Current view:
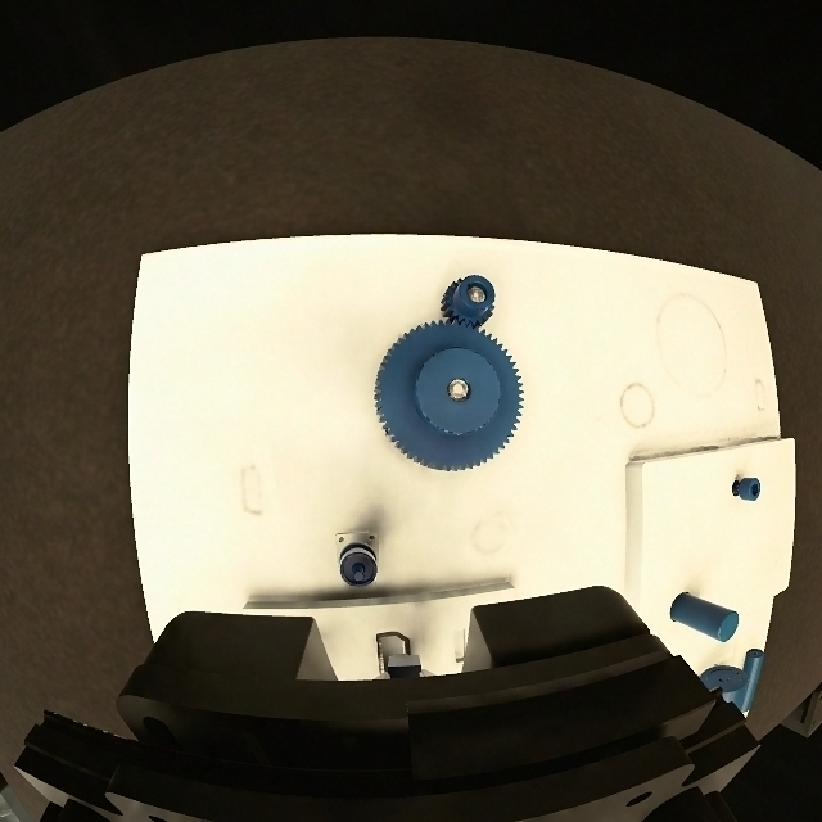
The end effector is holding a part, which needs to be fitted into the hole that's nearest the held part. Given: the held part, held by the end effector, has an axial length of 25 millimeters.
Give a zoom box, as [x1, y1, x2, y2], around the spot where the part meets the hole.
[360, 620, 490, 750]
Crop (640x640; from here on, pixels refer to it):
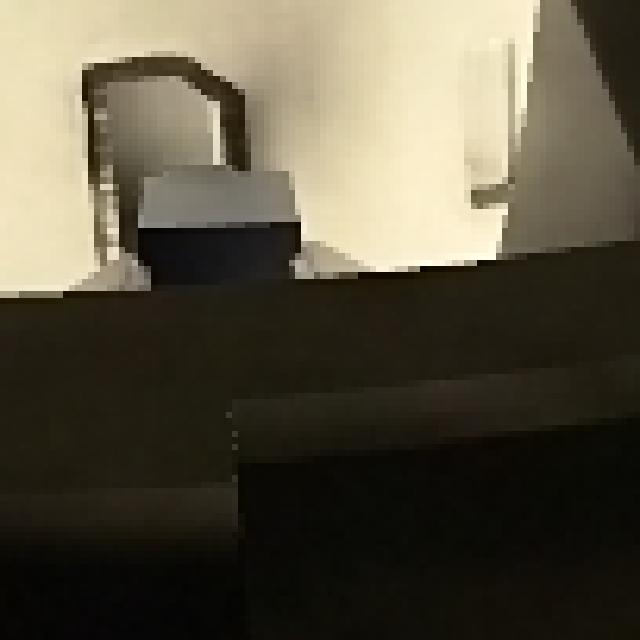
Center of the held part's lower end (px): (221, 259)
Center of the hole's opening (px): (168, 167)
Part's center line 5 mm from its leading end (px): (222, 276)
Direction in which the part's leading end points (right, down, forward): [-0.03, 0.33, 0.94]
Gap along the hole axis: 7.7 mm
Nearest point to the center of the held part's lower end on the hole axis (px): (177, 209)
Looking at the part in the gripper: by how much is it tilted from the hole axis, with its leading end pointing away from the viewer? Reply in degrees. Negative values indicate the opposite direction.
15
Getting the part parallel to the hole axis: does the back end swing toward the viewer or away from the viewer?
Away
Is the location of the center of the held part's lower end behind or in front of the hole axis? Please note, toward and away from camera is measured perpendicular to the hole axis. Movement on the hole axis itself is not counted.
Behind
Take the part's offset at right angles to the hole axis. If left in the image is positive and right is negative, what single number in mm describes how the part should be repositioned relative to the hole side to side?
+2.6 mm
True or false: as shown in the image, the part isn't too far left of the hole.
True
